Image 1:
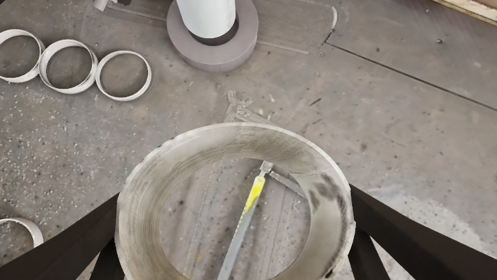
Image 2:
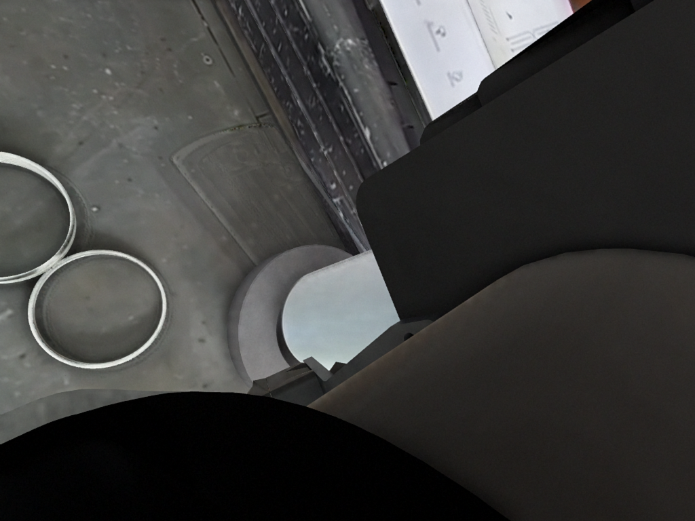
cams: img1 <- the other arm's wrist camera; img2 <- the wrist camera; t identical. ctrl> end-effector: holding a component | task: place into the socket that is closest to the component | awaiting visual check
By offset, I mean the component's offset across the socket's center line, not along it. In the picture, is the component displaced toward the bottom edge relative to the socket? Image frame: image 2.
No
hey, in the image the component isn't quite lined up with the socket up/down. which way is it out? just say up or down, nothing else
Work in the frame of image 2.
up
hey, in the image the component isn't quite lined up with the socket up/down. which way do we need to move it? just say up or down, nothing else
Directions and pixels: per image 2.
down
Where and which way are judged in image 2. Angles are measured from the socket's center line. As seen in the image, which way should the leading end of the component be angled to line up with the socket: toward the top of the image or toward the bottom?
top
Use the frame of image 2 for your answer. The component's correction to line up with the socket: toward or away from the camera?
Away
